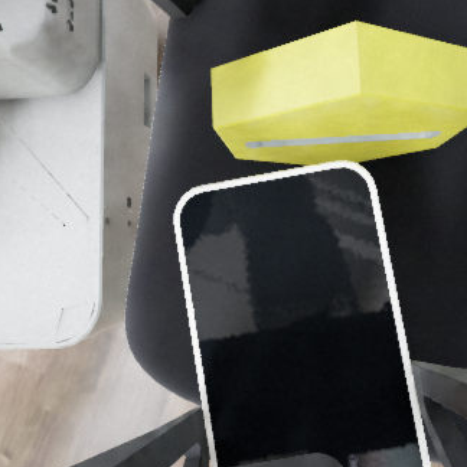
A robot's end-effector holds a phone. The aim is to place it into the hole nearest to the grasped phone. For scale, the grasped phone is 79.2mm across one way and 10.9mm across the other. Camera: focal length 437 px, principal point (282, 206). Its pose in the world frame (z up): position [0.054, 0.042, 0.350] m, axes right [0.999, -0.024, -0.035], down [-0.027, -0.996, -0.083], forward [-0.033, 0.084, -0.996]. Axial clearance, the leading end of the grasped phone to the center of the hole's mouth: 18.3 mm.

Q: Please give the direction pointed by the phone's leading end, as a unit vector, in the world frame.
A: [-0.15, 0.99, 0.01]
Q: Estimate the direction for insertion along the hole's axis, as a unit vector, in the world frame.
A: [-0.02, 1.00, 0.00]
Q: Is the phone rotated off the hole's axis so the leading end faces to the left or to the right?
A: Left
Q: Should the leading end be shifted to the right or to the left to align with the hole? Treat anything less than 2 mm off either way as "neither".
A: Right
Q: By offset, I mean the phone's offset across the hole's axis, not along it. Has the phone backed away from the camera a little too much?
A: No
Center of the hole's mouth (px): (341, 139)
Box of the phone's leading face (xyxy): [187, 158, 349, 189]
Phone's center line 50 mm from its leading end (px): (291, 301)
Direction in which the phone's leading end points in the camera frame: [-0.17, -0.98, 0.08]
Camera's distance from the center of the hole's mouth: 20.3 cm
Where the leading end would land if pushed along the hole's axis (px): (266, 128)
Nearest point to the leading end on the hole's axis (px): (344, 179)
